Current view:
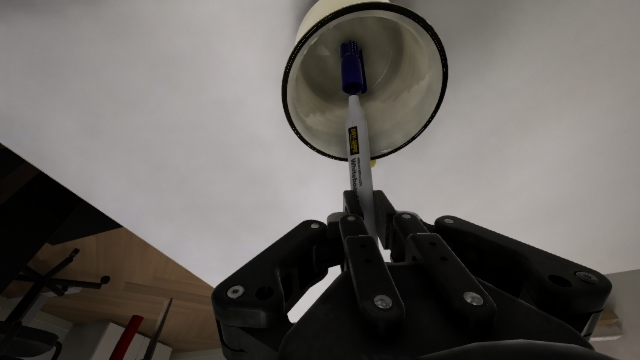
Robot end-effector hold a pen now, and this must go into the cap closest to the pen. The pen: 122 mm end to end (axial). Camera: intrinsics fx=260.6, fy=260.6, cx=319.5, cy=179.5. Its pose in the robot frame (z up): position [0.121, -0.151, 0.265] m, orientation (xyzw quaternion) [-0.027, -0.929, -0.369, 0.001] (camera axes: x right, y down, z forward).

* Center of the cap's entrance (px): x=352, y=87
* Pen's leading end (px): x=352, y=88
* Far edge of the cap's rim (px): x=353, y=93
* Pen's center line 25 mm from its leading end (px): x=355, y=119
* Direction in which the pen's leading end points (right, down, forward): [-0.05, -0.96, 0.26]
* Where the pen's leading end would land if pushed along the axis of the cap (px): x=352, y=87
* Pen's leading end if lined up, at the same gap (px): x=352, y=88
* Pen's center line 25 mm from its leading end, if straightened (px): x=355, y=118

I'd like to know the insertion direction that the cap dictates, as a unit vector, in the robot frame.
[0.00, -0.49, -0.87]

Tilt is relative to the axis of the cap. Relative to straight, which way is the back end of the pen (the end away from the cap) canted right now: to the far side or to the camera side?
Far side

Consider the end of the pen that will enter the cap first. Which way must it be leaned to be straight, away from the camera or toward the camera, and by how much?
Away from the camera, 2°

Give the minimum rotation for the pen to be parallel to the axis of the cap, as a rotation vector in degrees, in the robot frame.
[2, 0, 0]
